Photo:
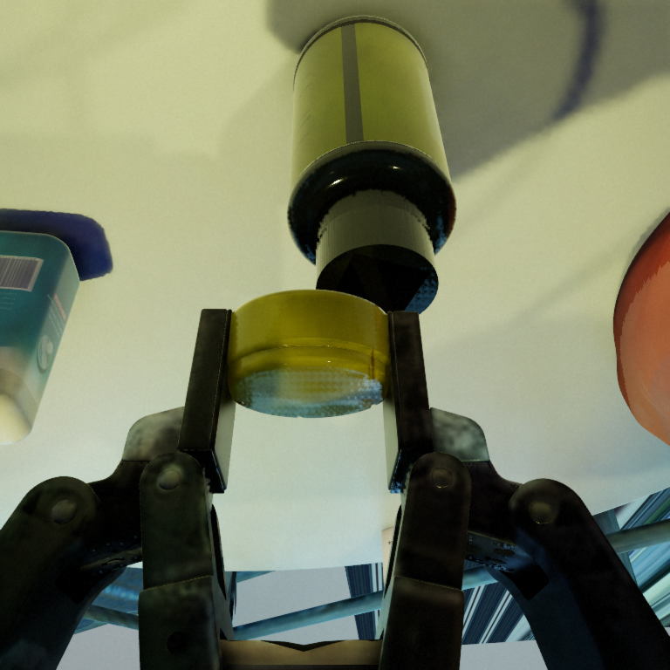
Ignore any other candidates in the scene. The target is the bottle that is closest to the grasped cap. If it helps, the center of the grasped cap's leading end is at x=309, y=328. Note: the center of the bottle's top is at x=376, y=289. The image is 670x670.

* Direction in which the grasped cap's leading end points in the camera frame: [-0.01, -0.91, 0.42]
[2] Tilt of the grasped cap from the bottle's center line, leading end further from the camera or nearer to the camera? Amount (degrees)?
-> Nearer, 13 degrees
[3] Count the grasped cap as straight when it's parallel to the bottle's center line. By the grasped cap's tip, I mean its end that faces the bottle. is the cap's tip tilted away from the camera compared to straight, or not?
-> no
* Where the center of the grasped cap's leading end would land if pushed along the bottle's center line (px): x=310, y=283
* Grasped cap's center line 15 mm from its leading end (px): x=309, y=386
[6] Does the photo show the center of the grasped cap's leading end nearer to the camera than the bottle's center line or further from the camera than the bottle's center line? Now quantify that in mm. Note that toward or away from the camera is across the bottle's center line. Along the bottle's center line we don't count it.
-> Nearer, 3 mm
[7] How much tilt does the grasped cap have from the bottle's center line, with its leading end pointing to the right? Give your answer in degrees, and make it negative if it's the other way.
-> 0
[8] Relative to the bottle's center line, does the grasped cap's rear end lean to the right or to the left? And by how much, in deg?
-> 0 degrees
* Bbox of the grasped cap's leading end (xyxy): [227, 289, 390, 359]
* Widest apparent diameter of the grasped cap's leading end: 163 px
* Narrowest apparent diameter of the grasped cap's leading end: 70 px
